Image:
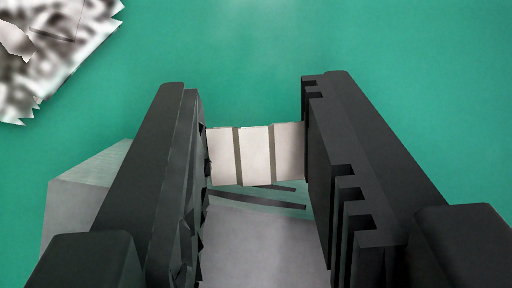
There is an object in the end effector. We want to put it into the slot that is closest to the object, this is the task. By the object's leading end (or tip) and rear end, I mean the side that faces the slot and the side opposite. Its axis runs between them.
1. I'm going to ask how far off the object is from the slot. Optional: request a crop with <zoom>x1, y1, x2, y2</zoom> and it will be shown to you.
<zoom>190, 60, 400, 270</zoom>
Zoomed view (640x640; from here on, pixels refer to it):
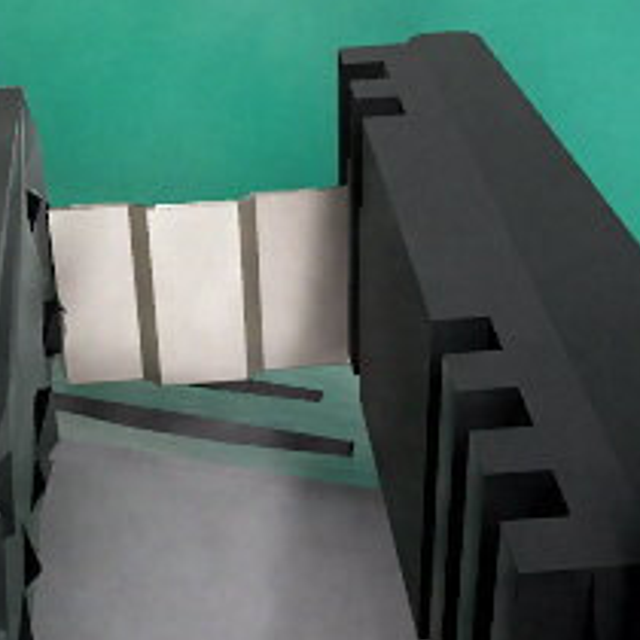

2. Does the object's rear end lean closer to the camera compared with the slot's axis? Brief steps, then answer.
If it were straight, the object would be seen about 78° from end-on
It's seen about 62° from end-on
Its rear end leans 78 - 62 = 16° closer to the camera, so its leading end points farther from the camera
=> Yes

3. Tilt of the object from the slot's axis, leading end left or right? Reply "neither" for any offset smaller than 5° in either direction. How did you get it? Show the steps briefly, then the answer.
Leading end at (217, 368)
10 mm back along its center line: (205, 198)
If it were straight, that would be at (251, 189)
The difference has a component of 42.4 px left
At about 19.04 px/mm, that's 42.4 / 19.04 = 2.2 mm
Its rear end leans asin(2.2 / 10) = 13° that way, so its leading end points right
=> Right

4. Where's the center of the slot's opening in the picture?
(194, 426)

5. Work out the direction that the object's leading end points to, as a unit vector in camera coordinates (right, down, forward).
[0.06, 0.91, 0.40]

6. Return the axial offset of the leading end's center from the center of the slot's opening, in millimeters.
3.5

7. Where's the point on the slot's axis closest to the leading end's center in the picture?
(206, 365)

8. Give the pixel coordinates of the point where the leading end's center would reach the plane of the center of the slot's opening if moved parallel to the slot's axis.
(205, 429)
